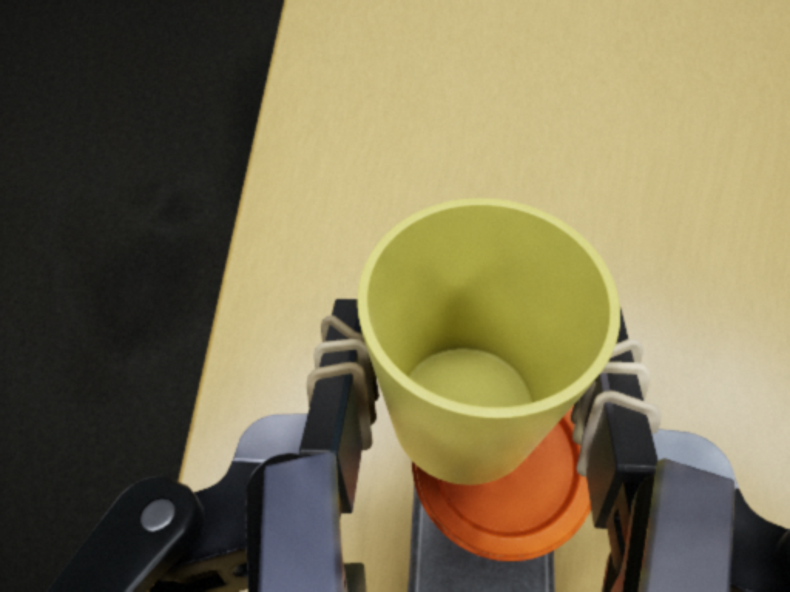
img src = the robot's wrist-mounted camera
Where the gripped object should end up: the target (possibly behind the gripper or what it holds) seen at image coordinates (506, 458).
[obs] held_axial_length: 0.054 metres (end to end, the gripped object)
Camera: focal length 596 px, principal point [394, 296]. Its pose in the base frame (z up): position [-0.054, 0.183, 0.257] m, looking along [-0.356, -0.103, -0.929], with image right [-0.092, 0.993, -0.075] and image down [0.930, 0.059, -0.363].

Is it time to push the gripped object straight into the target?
Not yet. Tilt the gripped object's upper end 3° left and 12° toward the bottom of the picture, pivoting on its bottom. Shift the gripped object 11.6 mm right and 9.1 mm toward the bottom of the picture. Then push it straight in.
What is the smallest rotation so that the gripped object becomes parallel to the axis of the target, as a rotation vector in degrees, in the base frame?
[2, 12, 0]
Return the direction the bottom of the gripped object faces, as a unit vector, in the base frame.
[0.21, -0.03, -0.98]
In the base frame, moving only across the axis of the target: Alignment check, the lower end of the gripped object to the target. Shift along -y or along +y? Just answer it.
+y
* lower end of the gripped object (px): [464, 412]
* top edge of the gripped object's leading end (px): [460, 348]
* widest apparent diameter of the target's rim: 151 px
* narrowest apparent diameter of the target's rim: 141 px
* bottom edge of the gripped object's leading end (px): [469, 486]
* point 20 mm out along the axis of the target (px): [514, 449]
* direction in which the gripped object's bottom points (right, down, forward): [0.03, 0.55, 0.84]
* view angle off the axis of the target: 8°
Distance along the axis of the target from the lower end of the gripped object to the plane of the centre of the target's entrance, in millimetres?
Hard to tell when looking along the axis: probably 17 to 36 mm. A side view would settle it.
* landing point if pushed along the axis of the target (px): [462, 425]
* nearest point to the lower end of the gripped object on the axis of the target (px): [514, 449]
